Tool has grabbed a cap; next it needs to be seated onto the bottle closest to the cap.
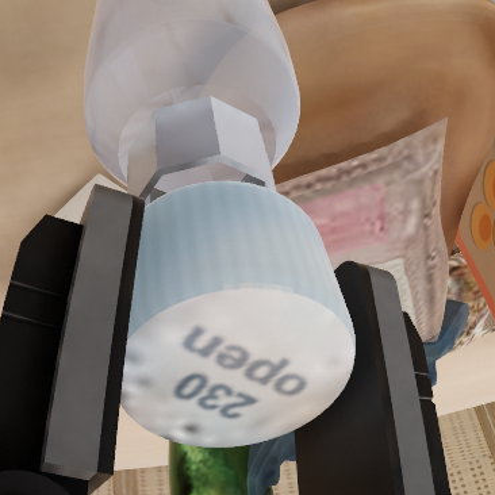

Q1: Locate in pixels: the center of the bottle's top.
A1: (206, 217)
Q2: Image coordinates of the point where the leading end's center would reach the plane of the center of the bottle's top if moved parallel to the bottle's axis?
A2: (206, 202)
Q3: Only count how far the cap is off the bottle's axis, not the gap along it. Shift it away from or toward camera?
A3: Away
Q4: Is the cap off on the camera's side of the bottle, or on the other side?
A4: the camera's side
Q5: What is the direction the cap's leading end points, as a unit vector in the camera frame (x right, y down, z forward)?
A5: [-0.16, -0.55, 0.82]
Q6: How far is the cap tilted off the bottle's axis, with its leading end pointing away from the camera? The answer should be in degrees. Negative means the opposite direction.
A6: 11
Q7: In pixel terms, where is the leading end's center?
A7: (217, 271)
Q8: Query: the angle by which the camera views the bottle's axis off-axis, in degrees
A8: 44 deg
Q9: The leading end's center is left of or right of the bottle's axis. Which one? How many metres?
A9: right, 0.0004 m
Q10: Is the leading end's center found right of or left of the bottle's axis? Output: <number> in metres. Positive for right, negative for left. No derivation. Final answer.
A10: 0.0004
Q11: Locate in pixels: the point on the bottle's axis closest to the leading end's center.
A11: (216, 286)
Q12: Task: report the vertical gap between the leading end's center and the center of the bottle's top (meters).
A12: 0.0162 m
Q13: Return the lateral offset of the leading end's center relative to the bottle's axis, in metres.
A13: 0.0036 m
